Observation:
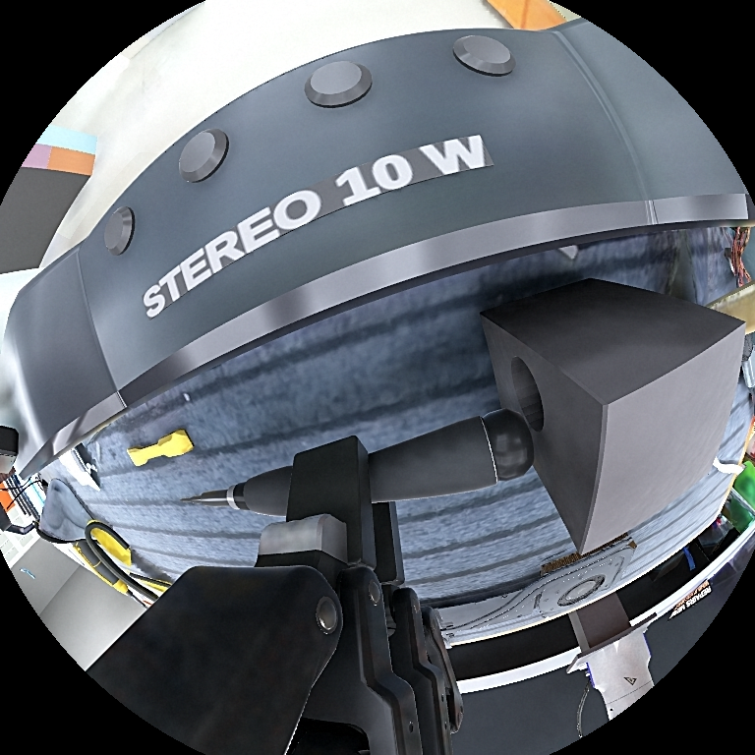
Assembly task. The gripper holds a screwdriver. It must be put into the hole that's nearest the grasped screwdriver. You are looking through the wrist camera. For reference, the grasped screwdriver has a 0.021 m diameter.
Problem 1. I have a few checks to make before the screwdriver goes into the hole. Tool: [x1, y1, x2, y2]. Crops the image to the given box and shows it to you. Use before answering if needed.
[320, 290, 590, 560]
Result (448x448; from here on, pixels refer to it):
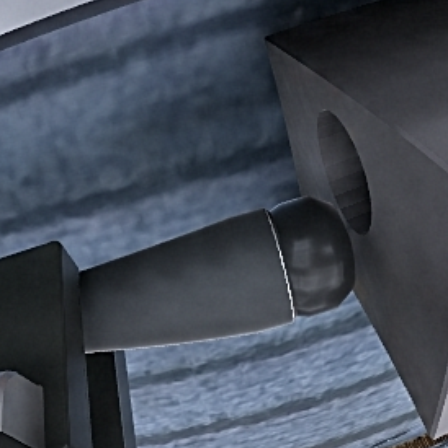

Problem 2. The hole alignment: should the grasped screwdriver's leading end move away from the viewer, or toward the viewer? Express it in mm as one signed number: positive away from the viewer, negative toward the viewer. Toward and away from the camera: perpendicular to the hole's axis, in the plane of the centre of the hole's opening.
0.3

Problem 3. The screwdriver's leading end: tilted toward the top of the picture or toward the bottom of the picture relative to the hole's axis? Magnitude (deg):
Down, 2 degrees

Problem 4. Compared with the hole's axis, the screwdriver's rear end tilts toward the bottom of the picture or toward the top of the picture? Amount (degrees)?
Up, 2 degrees

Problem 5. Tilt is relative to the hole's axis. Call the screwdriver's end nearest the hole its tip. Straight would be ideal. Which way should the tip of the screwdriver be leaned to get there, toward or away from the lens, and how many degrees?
Away from the lens, 3°

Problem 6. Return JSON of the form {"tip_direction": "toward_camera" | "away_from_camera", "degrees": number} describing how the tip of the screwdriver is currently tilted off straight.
{"tip_direction": "toward_camera", "degrees": 3}
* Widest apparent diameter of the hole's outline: 132 px
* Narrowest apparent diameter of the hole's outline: 37 px
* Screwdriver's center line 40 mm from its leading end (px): (133, 302)
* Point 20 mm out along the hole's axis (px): (240, 209)
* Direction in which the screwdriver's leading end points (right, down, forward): [0.93, -0.29, -0.24]
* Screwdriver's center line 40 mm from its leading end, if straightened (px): (133, 311)
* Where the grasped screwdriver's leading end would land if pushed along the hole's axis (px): (364, 237)
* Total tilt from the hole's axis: 4 degrees
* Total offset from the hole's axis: 12.2 mm
